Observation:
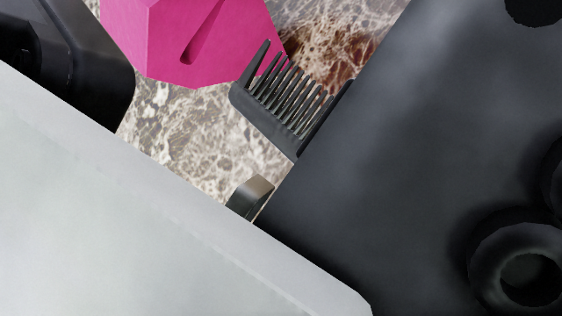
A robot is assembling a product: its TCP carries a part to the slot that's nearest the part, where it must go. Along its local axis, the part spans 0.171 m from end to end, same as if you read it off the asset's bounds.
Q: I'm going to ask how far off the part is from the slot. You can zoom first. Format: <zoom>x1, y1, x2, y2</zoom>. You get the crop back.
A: <zoom>140, 0, 370, 230</zoom>
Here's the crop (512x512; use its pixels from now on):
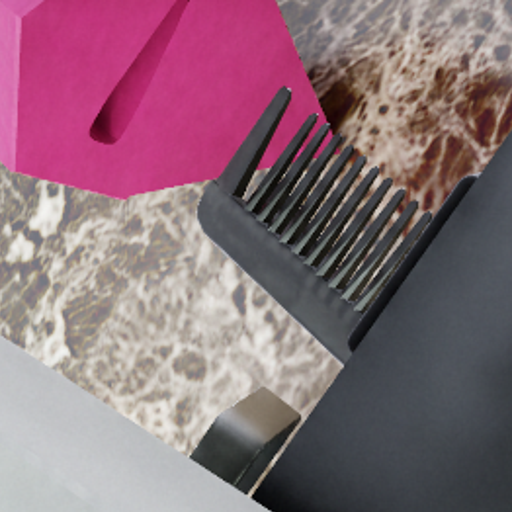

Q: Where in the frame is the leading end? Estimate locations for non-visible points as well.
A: (238, 152)

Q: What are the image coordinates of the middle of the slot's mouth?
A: (142, 69)

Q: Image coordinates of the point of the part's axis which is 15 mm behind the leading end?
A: (303, 208)

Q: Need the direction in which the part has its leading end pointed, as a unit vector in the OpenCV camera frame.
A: [-0.66, -0.63, 0.41]

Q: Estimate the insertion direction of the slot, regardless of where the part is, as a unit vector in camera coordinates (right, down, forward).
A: [-0.66, -0.62, 0.43]

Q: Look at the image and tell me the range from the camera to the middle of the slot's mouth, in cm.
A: 18.8 cm

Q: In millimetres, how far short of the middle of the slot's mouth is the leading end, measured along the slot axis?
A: 28.9 mm

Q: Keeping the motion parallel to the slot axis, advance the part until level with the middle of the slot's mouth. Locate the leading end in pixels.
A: (127, 58)

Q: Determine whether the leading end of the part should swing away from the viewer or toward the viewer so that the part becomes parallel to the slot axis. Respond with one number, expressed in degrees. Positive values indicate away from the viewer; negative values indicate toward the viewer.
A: 1

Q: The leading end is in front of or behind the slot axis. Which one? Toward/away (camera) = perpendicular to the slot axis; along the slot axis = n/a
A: in front

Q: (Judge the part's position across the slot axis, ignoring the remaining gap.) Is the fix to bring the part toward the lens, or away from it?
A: Away from the lens, 4.5 mm.
